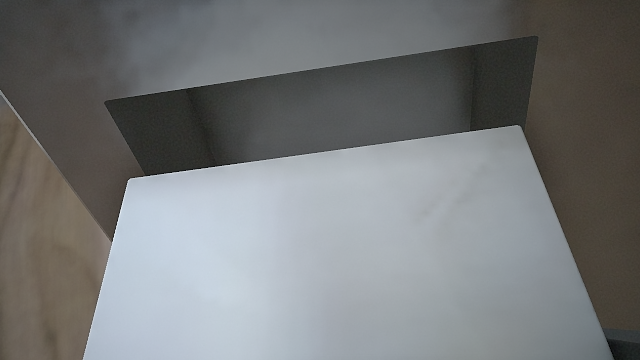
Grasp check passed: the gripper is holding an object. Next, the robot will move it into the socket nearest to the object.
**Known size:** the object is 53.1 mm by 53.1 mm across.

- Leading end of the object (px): [342, 259]
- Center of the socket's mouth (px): [341, 206]
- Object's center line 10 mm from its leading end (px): [346, 313]
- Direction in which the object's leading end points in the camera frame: [-0.04, -0.75, 0.66]
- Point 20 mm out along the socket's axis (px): [351, 319]
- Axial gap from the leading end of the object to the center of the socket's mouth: 4.1 mm
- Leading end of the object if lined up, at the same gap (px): [343, 226]
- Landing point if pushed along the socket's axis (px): [341, 239]

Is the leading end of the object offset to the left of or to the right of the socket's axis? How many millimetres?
0.5 mm left

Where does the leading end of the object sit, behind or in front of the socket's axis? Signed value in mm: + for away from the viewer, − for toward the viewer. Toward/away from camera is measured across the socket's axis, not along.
9.2

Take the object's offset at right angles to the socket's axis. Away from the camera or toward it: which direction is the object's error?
Away from the camera.

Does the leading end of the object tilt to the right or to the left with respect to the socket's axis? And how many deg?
0.3° right

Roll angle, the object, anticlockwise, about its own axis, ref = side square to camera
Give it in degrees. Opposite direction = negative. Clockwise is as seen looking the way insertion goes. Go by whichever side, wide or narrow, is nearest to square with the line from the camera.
4.8

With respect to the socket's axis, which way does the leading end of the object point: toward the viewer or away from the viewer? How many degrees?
0.2° toward

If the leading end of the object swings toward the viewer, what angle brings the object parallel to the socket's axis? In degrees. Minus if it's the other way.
-0.2
